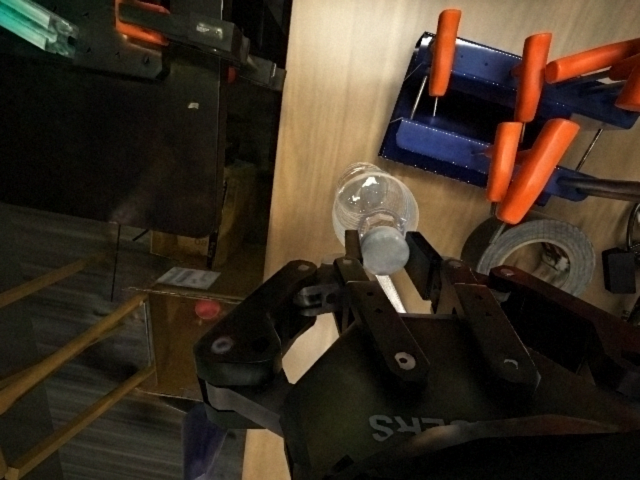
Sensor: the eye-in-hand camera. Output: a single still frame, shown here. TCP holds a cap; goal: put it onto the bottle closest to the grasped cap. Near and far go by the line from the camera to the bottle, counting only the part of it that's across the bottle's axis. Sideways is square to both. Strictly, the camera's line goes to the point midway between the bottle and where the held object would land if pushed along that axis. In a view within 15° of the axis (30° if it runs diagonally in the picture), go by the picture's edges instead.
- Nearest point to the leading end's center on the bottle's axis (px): [385, 240]
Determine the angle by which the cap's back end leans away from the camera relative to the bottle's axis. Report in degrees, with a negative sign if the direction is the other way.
+11
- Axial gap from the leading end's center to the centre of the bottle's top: 12 mm
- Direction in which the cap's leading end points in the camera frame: [0.02, -0.50, 0.87]
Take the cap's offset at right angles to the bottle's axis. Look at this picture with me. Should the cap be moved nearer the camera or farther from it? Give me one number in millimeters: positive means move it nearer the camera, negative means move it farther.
+3 mm
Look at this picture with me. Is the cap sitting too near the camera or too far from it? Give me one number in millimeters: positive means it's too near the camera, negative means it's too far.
-3 mm
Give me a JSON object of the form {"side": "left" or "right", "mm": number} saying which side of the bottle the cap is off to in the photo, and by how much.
{"side": "left", "mm": 3}
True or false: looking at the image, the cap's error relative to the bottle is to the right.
False
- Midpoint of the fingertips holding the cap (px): [380, 245]
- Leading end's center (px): [381, 246]
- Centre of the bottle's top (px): [382, 234]
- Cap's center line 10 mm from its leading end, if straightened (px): [383, 253]
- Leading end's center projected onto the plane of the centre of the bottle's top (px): [379, 239]
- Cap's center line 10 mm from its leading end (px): [384, 256]
